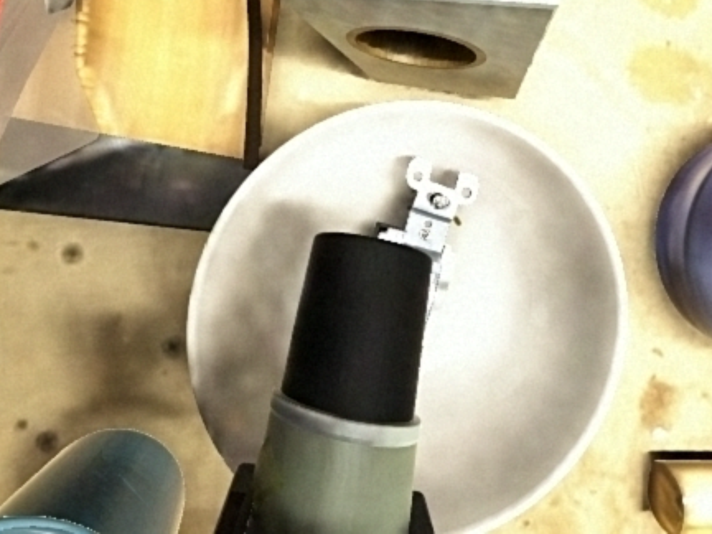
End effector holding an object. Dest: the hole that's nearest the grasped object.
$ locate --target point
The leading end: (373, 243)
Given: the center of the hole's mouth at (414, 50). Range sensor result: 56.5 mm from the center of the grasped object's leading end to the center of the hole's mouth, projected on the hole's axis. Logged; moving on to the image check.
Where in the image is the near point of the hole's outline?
(418, 32)

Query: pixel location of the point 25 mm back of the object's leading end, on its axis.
(357, 339)

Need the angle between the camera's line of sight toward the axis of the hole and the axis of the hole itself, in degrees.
75.4

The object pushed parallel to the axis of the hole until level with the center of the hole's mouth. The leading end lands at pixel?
(407, 49)

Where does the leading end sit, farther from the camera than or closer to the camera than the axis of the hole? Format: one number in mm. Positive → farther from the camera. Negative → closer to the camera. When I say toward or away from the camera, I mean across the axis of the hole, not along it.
-0.3

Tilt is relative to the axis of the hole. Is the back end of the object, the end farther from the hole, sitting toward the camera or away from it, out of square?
Toward the camera

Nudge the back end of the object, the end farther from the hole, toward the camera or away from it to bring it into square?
Away from it

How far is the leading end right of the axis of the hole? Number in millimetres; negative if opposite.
-2.3
